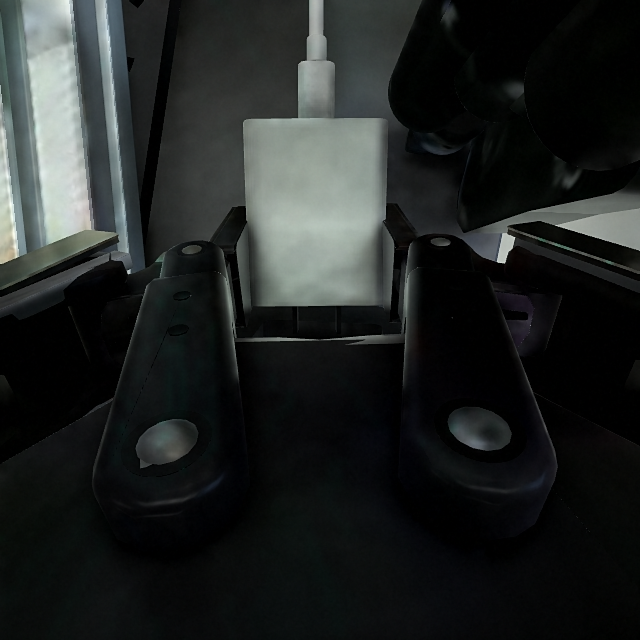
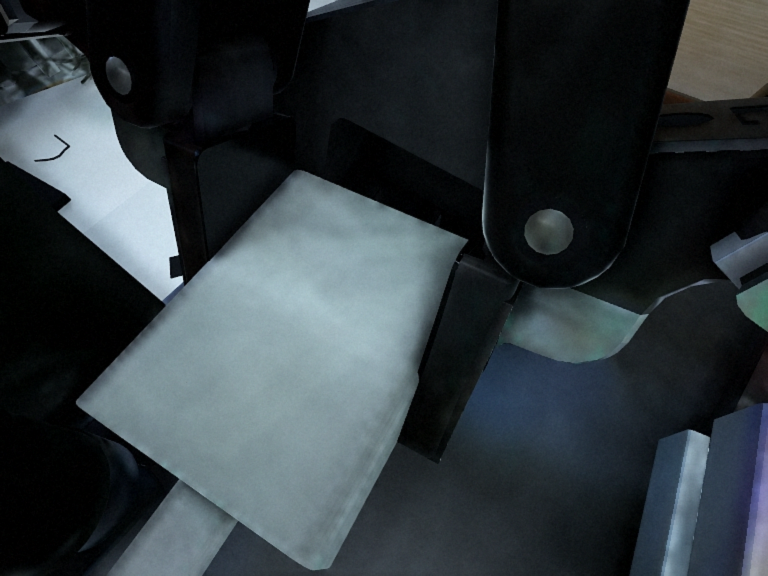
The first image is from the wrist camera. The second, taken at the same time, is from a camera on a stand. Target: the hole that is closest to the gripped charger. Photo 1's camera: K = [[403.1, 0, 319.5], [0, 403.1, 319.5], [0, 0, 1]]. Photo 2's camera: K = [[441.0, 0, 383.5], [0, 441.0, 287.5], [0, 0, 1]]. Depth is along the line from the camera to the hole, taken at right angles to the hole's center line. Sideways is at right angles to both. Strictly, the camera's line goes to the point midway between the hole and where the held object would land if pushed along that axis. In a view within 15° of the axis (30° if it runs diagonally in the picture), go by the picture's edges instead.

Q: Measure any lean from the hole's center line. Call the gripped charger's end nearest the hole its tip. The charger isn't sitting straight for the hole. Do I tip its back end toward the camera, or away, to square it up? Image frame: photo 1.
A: Toward
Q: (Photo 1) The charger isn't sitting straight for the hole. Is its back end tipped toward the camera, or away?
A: Away
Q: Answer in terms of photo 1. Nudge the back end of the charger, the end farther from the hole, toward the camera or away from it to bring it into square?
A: Toward the camera
